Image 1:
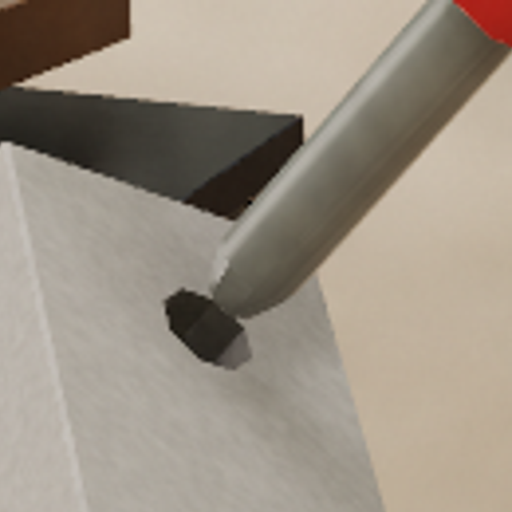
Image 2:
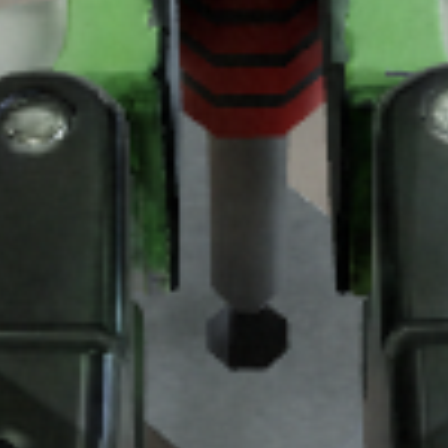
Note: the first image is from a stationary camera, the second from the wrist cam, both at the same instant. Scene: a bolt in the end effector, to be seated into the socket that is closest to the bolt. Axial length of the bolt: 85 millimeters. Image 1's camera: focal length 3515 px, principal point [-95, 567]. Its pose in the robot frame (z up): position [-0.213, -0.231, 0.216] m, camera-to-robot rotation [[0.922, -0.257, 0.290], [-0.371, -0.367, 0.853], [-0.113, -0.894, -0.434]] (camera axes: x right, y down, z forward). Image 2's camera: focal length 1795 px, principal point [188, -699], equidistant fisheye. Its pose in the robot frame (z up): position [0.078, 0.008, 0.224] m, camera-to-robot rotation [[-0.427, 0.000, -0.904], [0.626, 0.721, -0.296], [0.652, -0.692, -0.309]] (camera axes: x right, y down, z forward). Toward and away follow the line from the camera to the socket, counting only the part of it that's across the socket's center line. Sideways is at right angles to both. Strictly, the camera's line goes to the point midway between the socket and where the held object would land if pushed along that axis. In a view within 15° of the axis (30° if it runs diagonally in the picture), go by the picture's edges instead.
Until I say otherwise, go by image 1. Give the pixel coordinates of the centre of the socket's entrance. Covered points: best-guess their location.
[207, 329]

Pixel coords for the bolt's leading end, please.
[230, 299]

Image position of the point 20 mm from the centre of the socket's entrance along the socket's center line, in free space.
[332, 182]

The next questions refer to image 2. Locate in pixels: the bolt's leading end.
[247, 296]

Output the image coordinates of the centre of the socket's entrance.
[247, 335]

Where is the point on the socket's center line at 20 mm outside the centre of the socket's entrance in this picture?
[252, 250]

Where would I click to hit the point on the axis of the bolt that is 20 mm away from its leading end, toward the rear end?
[247, 199]

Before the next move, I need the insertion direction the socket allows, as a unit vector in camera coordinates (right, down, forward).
[0.00, 0.87, 0.48]

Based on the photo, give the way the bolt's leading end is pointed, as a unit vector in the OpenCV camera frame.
[0.02, 0.89, 0.45]

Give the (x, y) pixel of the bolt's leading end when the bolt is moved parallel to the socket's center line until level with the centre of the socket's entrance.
[246, 318]

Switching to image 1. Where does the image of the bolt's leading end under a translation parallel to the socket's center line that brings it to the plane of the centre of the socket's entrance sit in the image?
[197, 338]

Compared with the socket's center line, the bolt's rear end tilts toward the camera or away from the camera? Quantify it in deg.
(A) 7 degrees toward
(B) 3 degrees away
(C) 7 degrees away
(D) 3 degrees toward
D

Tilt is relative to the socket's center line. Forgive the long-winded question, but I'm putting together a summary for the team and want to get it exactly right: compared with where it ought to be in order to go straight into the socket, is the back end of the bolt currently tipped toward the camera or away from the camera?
Toward

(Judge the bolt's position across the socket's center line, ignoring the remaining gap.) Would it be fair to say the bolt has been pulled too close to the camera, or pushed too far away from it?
pulled

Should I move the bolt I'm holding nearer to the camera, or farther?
I should move it farther.
